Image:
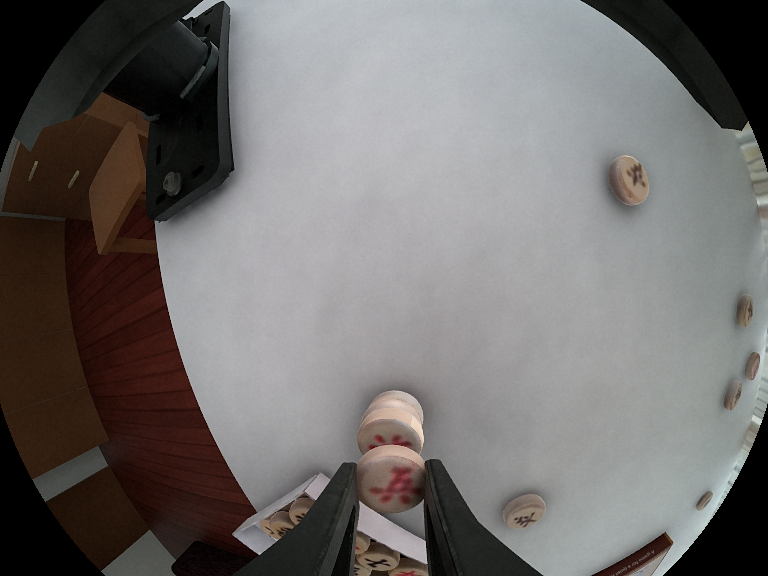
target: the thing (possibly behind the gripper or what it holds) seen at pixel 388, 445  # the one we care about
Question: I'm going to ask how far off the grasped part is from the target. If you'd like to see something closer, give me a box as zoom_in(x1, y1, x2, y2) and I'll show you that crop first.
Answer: zoom_in(340, 390, 490, 540)
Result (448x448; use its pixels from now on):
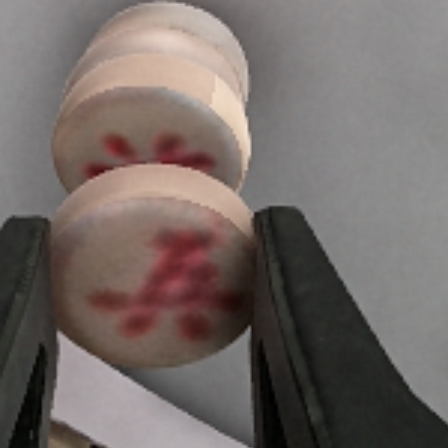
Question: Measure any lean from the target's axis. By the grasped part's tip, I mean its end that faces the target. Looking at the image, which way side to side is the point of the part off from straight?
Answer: Left
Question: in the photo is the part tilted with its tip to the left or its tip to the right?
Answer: left
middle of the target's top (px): [146, 166]
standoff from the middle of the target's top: 11 mm
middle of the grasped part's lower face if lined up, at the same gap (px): [135, 214]
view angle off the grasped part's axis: 30.3°
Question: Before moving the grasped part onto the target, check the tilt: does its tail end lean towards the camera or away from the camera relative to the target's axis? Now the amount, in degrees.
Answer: towards, 12.1°
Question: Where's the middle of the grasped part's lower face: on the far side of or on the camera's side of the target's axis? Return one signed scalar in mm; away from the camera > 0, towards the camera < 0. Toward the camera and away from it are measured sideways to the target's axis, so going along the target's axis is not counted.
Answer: 5
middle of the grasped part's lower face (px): [153, 249]
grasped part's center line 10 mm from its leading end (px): [152, 291]
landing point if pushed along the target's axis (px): [163, 200]
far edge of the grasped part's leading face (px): [137, 328]
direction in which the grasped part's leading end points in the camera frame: [0.04, 0.14, 0.99]
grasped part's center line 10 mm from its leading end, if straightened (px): [143, 303]
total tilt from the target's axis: 12.7°
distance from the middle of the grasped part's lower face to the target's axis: 6 mm
